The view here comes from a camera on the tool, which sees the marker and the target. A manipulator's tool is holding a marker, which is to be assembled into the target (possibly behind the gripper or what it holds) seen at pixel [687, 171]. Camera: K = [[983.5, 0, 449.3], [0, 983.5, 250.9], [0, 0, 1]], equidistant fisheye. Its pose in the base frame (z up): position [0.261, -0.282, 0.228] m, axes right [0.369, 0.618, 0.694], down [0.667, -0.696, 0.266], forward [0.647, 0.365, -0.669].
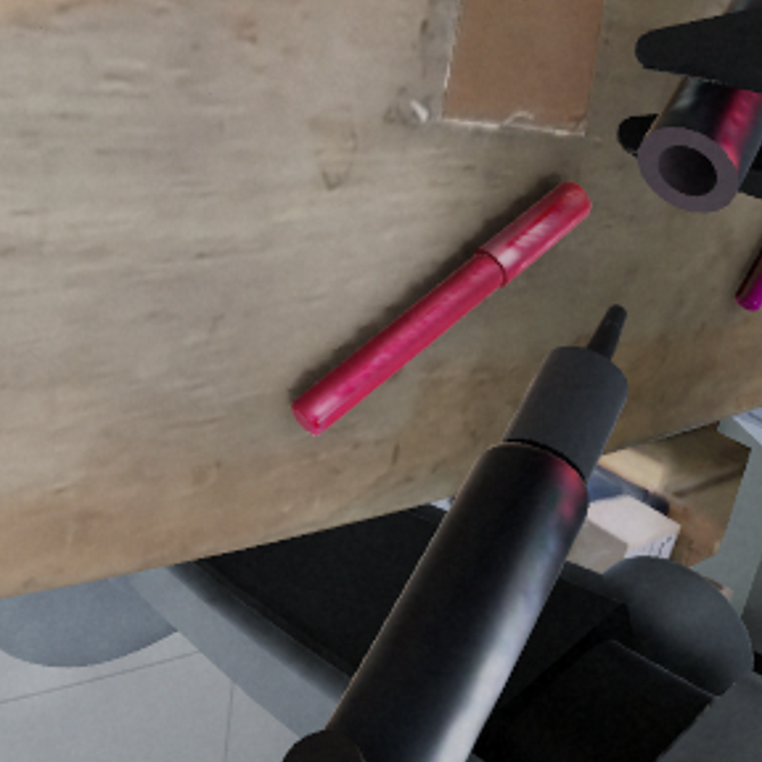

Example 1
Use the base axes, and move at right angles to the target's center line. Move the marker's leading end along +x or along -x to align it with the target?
-x
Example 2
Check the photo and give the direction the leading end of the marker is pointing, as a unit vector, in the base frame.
[0.13, 0.95, -0.28]
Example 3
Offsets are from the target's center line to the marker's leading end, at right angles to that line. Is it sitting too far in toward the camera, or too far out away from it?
Too far out away from it
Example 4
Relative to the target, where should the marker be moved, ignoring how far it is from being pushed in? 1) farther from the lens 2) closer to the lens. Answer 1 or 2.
2
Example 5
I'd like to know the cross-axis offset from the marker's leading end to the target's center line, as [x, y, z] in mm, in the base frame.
[-8.2, 1.6, 3.6]
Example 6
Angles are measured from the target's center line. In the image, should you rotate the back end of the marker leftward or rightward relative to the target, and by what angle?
Leftward, 3°
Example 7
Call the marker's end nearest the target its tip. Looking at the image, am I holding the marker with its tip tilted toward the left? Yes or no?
Yes
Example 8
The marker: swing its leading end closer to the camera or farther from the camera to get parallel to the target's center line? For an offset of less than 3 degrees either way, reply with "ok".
closer
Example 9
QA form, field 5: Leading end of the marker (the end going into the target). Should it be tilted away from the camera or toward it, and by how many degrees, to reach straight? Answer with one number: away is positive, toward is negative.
-4°
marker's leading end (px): [618, 310]
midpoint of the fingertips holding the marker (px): [355, 751]
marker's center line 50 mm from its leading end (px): [457, 630]
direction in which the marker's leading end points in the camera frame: [0.44, -0.65, 0.62]
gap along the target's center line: 20.5 mm
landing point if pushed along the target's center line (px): [673, 213]
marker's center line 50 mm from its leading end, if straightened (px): [428, 624]
